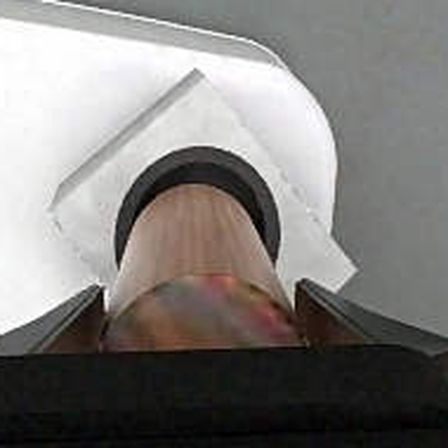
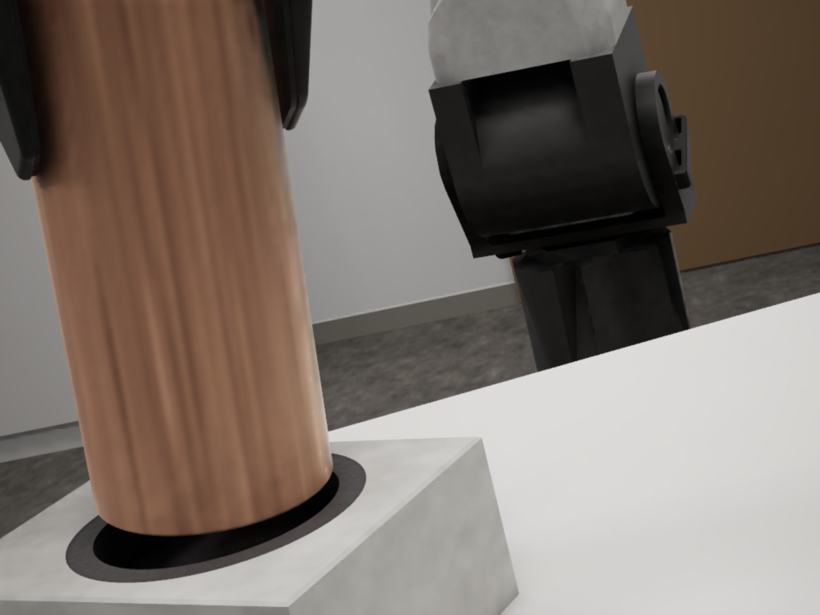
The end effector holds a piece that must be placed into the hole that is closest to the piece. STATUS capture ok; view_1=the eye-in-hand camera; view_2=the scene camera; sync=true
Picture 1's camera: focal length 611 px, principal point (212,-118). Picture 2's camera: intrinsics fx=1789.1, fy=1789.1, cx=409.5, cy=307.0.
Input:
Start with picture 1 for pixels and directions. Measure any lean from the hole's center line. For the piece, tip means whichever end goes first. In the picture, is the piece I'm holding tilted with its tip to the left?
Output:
No
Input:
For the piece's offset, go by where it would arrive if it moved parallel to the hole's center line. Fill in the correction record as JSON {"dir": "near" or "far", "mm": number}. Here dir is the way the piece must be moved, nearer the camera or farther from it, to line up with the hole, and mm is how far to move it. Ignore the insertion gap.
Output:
{"dir": "near", "mm": 4.6}
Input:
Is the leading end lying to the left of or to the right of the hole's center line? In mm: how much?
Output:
Left, 3.6 mm
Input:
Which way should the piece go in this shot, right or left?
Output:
It should go right.
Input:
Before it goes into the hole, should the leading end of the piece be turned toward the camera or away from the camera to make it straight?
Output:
toward
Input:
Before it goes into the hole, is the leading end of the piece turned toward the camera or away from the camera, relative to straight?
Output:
away
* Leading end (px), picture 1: (193,257)
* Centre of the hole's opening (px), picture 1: (198,235)
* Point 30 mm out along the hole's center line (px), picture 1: (210,272)
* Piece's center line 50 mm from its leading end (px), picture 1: (197,316)
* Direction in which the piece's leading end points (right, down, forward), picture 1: [-0.05, 0.29, 0.95]
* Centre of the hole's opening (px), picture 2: (216,512)
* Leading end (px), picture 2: (214,484)
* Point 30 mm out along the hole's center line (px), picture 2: (172,358)
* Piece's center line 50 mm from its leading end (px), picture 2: (170,224)
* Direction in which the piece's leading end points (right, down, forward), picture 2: [0.12, 0.94, 0.31]
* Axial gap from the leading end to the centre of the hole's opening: 3.4 mm
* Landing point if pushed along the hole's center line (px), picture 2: (219,501)
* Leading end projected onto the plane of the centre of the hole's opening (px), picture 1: (192,253)
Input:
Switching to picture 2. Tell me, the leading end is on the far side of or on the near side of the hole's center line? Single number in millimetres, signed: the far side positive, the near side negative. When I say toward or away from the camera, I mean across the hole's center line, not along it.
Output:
5.7
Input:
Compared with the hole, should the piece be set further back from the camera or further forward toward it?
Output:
Further forward
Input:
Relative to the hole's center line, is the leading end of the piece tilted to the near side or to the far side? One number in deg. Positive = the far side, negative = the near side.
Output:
4
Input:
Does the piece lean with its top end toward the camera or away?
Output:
toward
